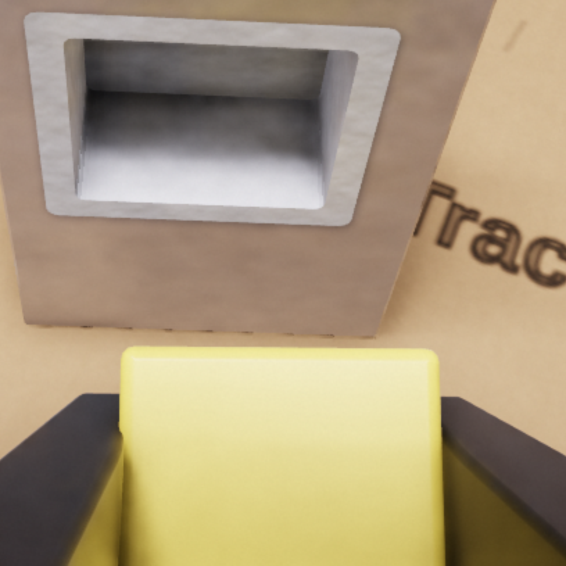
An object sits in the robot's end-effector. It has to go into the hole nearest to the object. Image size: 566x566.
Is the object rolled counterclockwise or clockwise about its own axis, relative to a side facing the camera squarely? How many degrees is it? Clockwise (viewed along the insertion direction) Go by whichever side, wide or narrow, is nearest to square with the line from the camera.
Clockwise, 3°
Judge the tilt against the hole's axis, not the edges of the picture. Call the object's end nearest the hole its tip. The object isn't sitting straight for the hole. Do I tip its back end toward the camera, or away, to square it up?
Toward
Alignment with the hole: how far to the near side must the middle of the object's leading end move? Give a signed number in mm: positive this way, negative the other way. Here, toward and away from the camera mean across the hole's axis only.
0.2
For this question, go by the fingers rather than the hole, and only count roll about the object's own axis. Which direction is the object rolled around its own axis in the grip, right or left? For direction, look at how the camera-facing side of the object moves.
Left
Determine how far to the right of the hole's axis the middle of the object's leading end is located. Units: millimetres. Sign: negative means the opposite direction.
6.3
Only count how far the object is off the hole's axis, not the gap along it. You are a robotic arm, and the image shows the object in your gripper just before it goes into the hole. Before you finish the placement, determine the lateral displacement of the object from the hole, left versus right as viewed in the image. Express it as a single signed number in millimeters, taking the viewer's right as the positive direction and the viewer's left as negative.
+6.3 mm
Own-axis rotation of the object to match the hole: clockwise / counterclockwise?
Clockwise
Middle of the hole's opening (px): (205, 131)
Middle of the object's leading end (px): (271, 357)
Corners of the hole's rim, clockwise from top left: (62, 37), (360, 51), (323, 209), (76, 199)
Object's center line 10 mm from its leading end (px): (271, 472)
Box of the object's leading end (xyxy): [120, 345, 441, 367]
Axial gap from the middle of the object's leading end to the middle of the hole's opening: 24.7 mm
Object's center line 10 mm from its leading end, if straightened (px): (273, 465)
